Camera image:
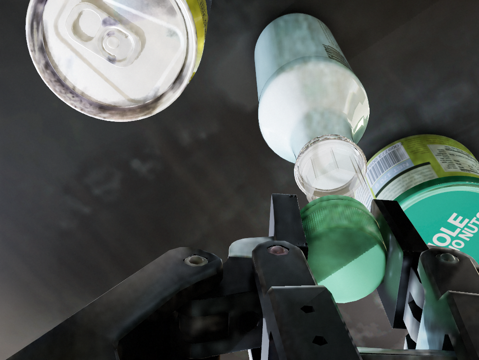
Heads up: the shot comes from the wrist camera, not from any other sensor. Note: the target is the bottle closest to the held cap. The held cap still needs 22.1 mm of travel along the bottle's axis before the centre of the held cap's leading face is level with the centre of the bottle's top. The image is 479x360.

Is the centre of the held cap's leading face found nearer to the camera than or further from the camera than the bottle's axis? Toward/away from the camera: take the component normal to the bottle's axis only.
Nearer

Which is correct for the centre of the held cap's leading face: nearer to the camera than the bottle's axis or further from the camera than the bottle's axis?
Nearer

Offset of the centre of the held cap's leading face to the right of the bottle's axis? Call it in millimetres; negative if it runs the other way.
-5

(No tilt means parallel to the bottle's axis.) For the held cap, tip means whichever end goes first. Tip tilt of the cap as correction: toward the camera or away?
As correction, the tip should be tilted 6.6° toward the camera.

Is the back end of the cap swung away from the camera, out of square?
No

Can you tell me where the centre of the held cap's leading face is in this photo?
[333, 232]

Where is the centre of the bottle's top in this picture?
[338, 195]

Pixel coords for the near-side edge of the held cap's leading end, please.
[322, 195]

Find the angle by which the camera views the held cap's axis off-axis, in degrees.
29.7

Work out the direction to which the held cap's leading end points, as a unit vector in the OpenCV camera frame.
[0.02, -0.40, 0.92]

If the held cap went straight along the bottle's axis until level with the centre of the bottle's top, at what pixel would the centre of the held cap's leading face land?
[323, 193]
